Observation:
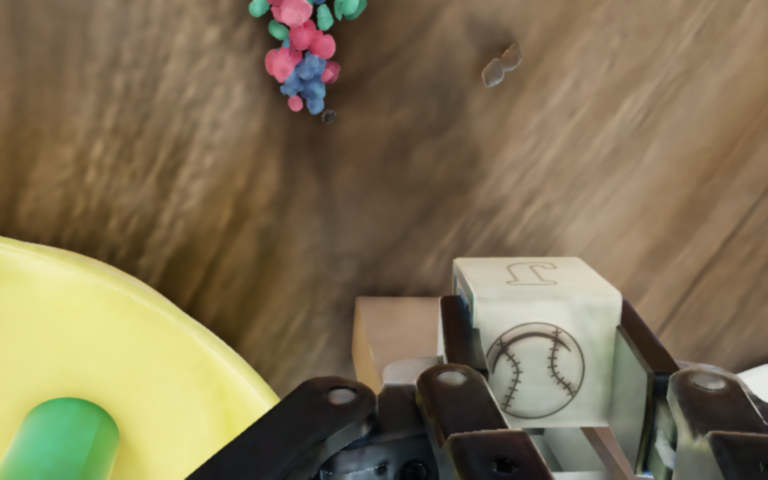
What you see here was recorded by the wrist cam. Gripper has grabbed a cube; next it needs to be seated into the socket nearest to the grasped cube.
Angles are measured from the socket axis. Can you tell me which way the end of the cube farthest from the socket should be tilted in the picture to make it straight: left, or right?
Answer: Right
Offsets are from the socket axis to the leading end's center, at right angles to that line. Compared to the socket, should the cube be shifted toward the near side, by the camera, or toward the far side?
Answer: Toward the near side, 4.2 mm.
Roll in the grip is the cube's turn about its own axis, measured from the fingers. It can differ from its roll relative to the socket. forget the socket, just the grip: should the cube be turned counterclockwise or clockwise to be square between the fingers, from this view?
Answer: clockwise
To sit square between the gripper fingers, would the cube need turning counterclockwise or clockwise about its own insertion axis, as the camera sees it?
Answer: Clockwise
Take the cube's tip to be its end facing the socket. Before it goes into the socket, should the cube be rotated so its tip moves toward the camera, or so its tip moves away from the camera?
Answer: It should be rotated so its tip moves away from the camera.
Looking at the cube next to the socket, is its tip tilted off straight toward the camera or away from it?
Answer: Its tip is tilted off toward the camera.
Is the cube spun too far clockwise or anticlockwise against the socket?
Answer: clockwise
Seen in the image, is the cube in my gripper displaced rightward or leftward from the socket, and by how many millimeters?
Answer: Rightward, 2.2 mm
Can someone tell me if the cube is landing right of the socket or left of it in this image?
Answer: It's landing right of it.
